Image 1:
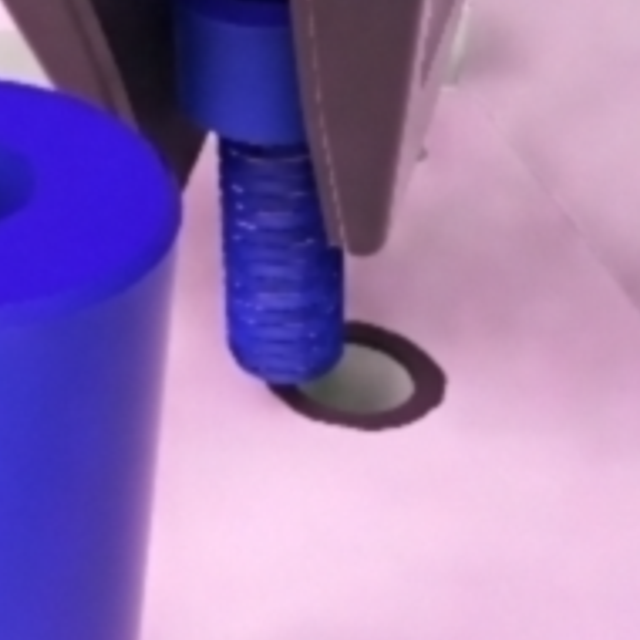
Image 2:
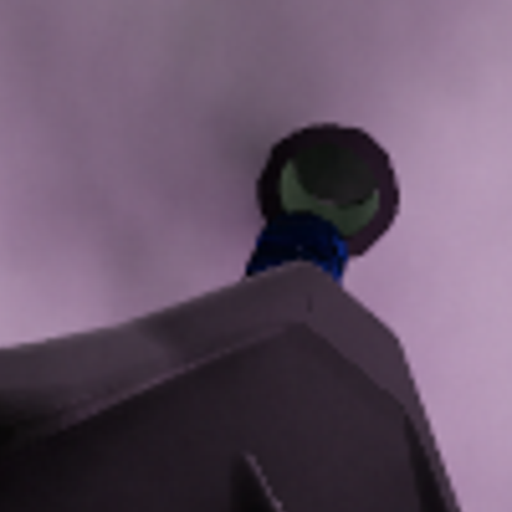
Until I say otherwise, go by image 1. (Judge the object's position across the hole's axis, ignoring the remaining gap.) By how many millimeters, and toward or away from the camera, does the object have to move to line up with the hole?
1 mm away from the camera.

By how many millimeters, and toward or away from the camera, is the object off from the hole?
1 mm toward the camera.

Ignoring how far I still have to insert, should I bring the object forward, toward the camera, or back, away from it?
I should bring it back.

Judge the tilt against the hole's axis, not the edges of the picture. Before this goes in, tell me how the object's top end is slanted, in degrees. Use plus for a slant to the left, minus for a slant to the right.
+7°

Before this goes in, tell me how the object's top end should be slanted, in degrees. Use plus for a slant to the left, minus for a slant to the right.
-7°

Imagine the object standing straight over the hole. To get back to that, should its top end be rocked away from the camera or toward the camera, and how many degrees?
Away from the camera, 4 degrees.

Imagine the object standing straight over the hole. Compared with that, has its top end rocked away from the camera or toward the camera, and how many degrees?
Toward the camera, 4 degrees.

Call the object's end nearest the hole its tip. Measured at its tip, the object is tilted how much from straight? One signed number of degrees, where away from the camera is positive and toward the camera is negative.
+4°

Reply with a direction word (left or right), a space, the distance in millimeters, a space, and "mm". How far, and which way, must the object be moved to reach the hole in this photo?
right 5 mm

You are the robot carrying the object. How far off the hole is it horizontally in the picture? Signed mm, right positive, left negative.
-5 mm
